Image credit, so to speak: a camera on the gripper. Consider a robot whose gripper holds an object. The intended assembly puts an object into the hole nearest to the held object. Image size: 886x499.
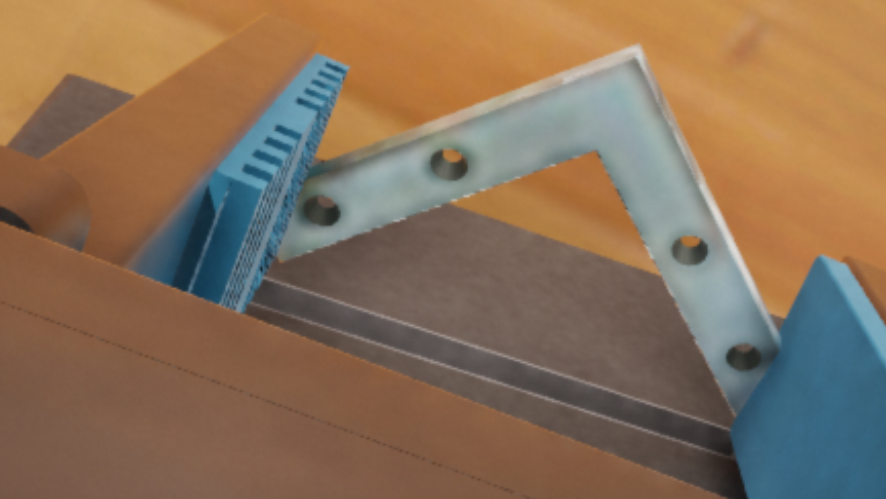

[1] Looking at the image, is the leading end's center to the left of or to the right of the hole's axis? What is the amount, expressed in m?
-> 0.000 m

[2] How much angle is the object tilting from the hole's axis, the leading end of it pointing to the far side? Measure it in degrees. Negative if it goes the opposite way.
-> 5

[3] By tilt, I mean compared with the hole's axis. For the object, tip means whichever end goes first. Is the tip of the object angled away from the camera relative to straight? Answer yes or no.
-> yes

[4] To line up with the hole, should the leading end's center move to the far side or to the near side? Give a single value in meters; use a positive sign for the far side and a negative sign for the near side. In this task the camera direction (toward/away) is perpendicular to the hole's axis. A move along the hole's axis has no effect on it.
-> 0.000

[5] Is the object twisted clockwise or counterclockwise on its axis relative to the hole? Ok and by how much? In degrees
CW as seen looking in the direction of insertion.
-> Clockwise, 1 degree

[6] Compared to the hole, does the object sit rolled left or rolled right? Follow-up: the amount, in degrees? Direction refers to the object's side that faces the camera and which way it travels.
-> Left, 1 degree

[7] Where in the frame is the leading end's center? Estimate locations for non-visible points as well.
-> (514, 337)

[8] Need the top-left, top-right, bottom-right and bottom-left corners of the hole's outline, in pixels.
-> (254, 275), (742, 434), (744, 461), (243, 299)

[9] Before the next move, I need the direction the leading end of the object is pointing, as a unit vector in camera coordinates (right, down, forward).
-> [-0.35, 0.74, 0.57]

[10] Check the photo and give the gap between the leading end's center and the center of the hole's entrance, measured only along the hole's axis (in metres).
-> 0.004 m

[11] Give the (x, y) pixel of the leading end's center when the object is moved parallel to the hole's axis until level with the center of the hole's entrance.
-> (500, 369)
